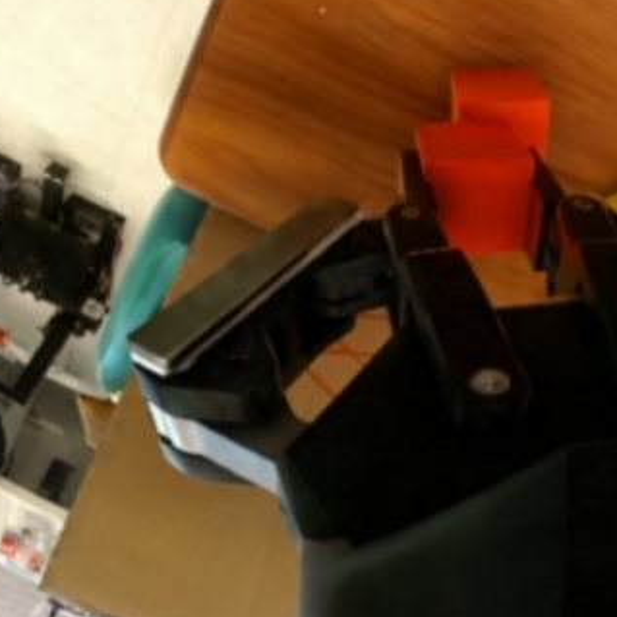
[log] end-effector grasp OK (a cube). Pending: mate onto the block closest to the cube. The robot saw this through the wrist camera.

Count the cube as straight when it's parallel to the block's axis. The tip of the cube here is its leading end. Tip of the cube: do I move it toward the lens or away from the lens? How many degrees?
Toward the lens, 4°

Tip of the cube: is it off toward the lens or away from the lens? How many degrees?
Away from the lens, 4°

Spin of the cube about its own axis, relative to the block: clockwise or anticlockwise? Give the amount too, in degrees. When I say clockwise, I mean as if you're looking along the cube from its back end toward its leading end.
1° clockwise

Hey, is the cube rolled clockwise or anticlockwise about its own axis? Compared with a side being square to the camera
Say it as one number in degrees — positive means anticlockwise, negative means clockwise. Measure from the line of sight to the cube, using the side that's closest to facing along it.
-19

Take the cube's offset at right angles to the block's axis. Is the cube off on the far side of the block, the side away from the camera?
Yes
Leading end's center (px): [462, 163]
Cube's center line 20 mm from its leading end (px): [473, 192]
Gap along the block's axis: 3.0 mm
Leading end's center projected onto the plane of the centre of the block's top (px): [461, 159]
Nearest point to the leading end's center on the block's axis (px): [505, 148]
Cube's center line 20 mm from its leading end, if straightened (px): [468, 198]
